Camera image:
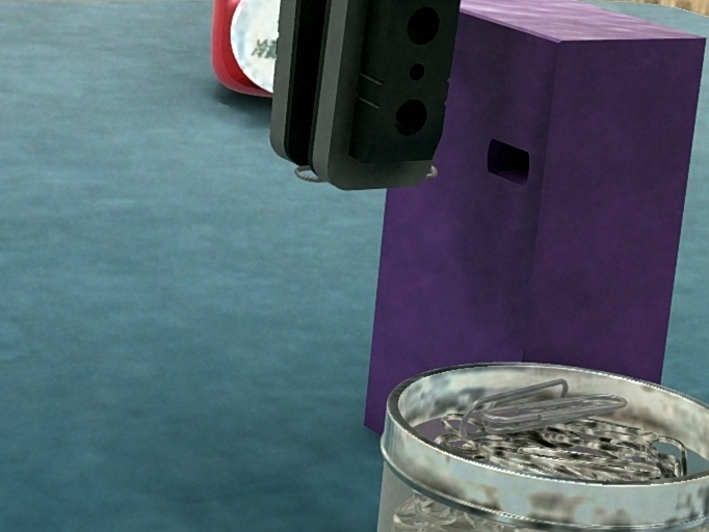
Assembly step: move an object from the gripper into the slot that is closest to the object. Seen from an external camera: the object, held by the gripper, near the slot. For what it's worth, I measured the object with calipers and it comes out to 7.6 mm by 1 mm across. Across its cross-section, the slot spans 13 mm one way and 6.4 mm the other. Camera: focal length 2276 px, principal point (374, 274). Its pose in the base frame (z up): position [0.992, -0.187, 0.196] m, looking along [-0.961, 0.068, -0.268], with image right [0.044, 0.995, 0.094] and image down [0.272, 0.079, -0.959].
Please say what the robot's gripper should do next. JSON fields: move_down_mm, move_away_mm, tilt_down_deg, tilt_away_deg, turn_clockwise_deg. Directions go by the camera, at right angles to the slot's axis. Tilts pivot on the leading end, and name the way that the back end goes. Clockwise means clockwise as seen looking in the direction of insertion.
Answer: {"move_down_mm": -0.5, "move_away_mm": -0.7, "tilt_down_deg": 0, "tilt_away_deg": 0, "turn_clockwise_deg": -8}

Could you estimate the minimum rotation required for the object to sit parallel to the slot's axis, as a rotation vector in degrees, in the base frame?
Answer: [0, 0, 0]

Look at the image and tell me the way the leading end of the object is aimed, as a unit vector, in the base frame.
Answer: [-0.50, 0.87, 0.00]

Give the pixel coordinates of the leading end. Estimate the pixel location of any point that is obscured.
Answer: (434, 168)

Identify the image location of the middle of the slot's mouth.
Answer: (507, 162)

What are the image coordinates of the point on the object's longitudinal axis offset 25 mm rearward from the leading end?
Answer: (317, 175)

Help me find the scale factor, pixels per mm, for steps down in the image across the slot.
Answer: 5.4

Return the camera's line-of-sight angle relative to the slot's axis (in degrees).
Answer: 54°

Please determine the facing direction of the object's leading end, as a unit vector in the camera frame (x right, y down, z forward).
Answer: [0.84, -0.07, 0.54]

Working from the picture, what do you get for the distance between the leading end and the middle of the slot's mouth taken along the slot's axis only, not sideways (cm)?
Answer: 1.62 cm

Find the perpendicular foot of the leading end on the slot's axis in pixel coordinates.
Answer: (436, 165)

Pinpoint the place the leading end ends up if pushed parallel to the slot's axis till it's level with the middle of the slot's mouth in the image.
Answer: (505, 164)
